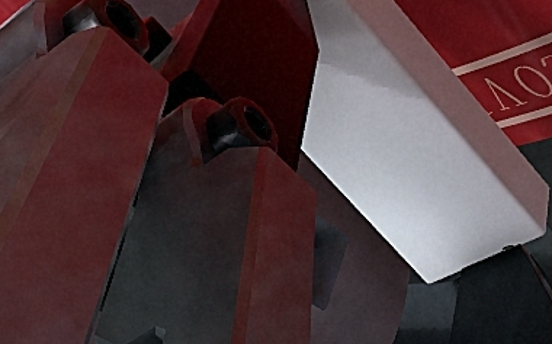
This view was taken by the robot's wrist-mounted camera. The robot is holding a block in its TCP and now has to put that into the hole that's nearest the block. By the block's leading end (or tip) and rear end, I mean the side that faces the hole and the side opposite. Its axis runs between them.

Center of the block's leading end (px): (335, 155)
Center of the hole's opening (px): (222, 195)
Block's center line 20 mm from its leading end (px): (437, 100)
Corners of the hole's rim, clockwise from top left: (110, 68), (350, 237), (325, 312), (65, 143)
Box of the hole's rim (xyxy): [65, 68, 350, 312]
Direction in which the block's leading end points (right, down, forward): [-0.77, 0.46, 0.44]
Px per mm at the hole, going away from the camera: 5.0
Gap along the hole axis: 25.0 mm
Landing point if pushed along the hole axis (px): (243, 191)
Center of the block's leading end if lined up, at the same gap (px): (314, 159)
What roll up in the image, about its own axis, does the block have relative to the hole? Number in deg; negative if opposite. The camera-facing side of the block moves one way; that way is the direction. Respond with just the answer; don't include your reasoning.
+11
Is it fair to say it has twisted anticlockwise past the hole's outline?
No
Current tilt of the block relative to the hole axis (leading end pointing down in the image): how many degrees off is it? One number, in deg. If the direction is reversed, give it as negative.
+6
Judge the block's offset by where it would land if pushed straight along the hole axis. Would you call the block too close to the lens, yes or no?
No
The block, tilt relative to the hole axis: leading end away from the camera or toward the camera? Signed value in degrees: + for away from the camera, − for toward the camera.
-13
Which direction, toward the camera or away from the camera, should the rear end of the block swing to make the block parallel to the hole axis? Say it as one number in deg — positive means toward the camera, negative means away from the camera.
+13
